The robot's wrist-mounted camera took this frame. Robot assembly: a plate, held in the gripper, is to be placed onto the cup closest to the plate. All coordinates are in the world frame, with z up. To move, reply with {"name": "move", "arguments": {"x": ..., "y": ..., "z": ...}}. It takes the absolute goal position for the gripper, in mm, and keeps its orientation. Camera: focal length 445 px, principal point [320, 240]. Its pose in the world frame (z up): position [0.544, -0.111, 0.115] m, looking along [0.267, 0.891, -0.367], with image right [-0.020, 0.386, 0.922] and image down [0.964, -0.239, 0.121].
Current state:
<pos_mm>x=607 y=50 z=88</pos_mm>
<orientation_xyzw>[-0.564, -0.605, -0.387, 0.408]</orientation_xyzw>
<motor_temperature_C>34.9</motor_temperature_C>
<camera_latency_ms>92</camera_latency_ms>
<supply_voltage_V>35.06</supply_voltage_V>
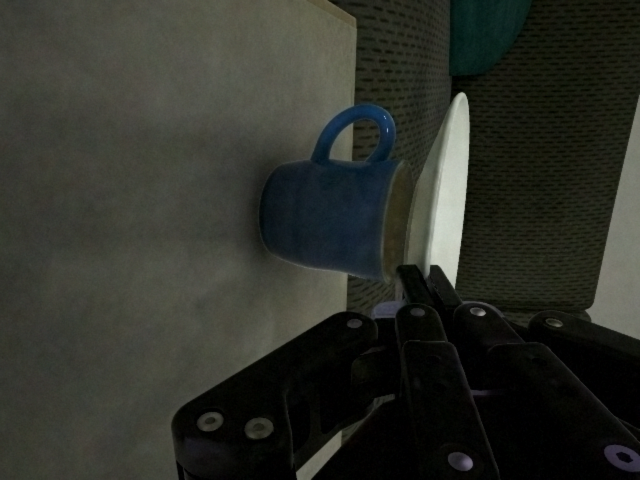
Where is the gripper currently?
x=607 y=50 z=88

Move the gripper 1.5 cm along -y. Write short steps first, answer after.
Now at x=607 y=50 z=88
Move by x=0 y=-15 z=0
x: 607 + 0 = 607
y: 50 - 15 = 35
z: 88 + 0 = 88
So: {"name": "move", "arguments": {"x": 607, "y": 35, "z": 88}}
